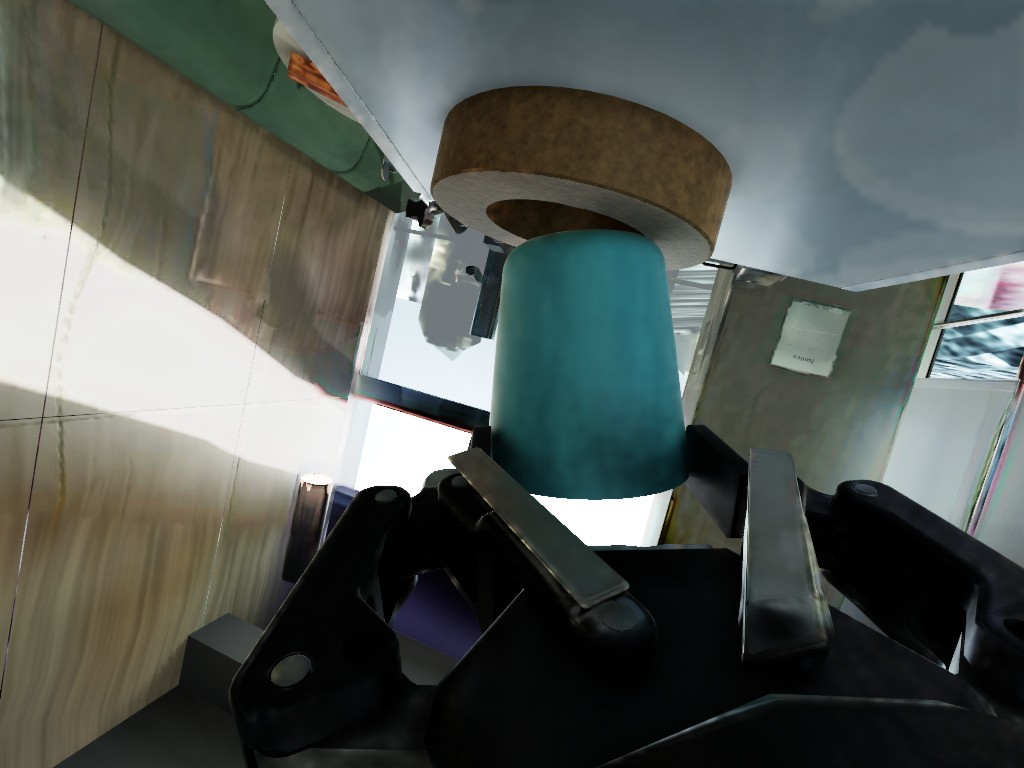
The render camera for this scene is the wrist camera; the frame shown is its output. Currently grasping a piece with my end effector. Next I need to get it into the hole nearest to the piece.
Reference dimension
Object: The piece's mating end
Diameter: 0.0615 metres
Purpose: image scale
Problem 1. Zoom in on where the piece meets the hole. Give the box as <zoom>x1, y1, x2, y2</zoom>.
<zoom>380, 70, 890, 580</zoom>
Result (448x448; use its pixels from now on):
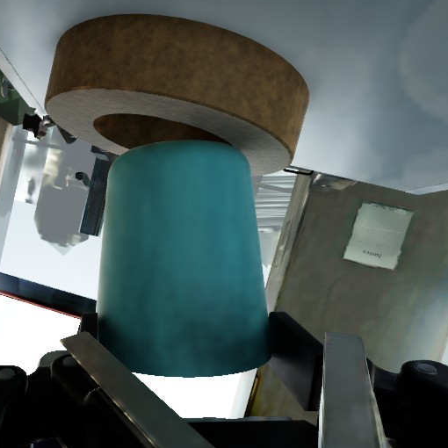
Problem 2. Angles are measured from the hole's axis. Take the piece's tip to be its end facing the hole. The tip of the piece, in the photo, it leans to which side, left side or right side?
left
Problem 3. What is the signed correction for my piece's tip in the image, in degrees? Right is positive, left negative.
15°
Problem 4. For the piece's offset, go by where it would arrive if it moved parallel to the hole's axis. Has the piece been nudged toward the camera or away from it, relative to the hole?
Toward it
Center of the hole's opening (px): (164, 142)
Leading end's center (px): (177, 151)
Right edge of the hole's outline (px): (236, 158)
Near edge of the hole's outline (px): (168, 119)
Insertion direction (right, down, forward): [0.23, -0.97, -0.09]
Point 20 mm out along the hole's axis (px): (153, 185)
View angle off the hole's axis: 75°
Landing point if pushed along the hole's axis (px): (180, 136)
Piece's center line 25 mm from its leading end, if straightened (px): (162, 210)
